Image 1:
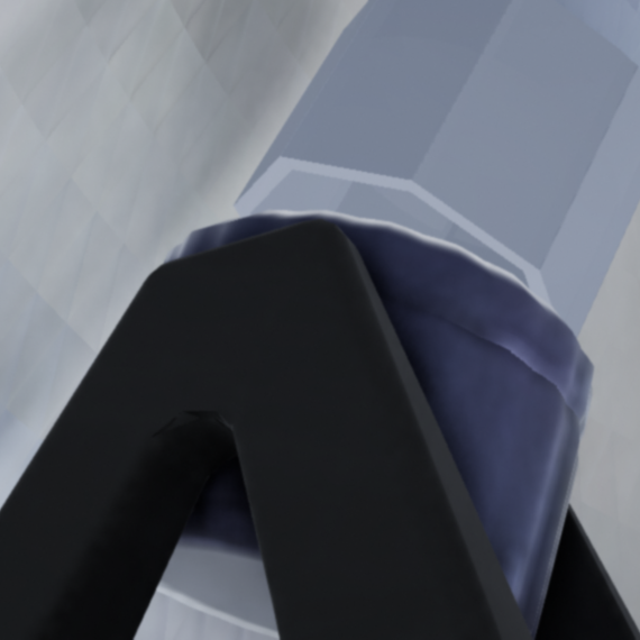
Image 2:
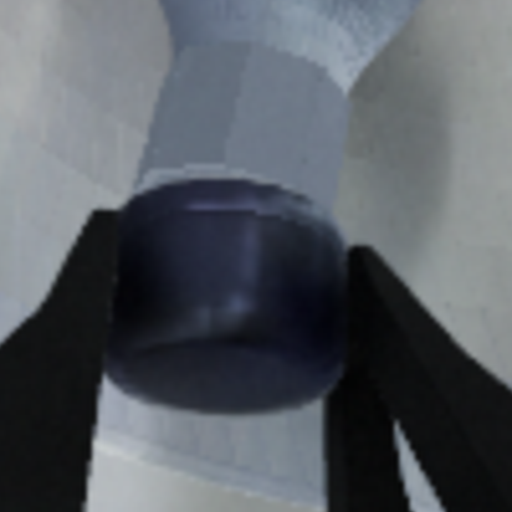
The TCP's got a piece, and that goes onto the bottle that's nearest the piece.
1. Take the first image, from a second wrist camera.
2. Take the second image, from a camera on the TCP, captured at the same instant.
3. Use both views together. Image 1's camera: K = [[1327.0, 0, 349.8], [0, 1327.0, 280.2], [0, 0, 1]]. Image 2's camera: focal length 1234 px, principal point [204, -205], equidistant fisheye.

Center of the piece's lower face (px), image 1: [382, 312]
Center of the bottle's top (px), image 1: [398, 280]
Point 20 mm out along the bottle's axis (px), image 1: [282, 494]
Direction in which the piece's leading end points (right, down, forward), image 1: [0.28, -0.86, 0.42]
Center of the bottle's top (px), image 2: [230, 210]
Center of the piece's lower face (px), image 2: [226, 230]
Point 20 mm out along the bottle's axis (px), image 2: [201, 336]
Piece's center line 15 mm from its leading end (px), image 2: [221, 322]
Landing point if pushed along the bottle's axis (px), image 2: [231, 211]
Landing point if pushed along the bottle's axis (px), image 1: [399, 281]

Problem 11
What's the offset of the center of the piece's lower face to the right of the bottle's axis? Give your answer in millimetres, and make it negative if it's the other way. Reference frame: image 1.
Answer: 0.1

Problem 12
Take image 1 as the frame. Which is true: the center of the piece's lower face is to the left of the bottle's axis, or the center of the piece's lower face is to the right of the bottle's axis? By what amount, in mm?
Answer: 0.1 mm right

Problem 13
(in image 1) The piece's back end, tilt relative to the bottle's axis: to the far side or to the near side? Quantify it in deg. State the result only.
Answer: 1 degree to the far side

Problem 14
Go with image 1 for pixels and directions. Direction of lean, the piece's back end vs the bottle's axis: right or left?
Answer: Right

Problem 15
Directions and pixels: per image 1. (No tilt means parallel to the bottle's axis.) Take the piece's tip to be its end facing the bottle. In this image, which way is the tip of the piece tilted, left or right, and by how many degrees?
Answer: Left, 10 degrees

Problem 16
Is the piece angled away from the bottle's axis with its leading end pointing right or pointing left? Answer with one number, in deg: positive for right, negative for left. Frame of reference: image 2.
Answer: -8

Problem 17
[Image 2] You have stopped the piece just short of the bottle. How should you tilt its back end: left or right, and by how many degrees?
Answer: Left, 8°

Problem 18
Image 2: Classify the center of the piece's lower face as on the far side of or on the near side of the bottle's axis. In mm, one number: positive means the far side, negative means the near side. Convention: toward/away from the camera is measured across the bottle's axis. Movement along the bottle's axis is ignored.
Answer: 0.0

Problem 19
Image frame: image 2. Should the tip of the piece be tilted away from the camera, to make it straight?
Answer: No
